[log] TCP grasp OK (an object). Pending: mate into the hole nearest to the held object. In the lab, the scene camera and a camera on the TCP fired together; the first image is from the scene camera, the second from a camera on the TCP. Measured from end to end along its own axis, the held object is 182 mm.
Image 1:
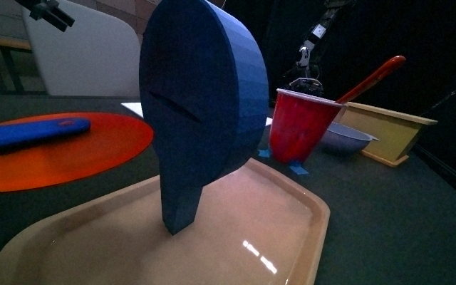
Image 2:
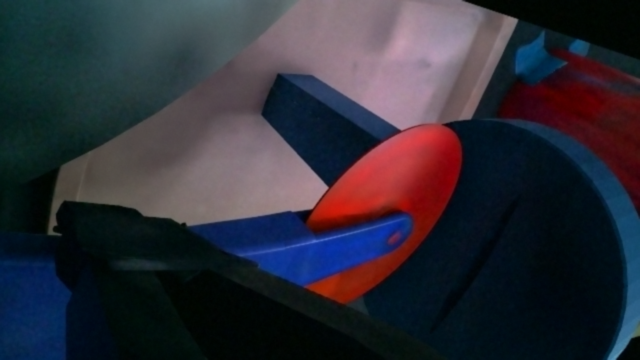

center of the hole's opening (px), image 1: (170, 104)
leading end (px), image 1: (149, 125)
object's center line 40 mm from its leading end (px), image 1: (33, 143)
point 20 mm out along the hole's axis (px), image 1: (123, 105)
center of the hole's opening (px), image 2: (473, 267)
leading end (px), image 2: (441, 213)
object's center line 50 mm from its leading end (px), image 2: (325, 227)
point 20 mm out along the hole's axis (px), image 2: (437, 280)
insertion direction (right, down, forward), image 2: [0.64, -0.08, 0.77]
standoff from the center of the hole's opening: 6.8 mm
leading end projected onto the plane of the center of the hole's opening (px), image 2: (452, 210)
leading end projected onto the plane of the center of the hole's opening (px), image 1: (161, 124)

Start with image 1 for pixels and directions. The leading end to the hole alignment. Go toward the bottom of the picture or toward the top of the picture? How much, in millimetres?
up, 10.1 mm

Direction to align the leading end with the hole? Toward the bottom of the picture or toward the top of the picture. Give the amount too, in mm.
up, 10.1 mm

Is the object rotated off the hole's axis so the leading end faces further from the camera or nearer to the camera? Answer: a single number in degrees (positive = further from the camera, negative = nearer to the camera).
-2

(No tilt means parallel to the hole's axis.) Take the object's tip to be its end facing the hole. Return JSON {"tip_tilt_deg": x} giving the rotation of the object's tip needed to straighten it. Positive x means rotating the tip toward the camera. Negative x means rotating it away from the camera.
{"tip_tilt_deg": -2}

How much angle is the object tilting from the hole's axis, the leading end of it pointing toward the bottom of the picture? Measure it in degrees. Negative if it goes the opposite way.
-3

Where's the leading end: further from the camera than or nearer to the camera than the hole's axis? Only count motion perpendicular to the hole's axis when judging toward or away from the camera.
further

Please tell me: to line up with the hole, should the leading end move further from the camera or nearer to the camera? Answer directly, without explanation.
nearer

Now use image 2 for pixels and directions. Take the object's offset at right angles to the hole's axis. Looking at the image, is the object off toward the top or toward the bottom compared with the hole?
It's off toward the top of the image.

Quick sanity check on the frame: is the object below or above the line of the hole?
Above
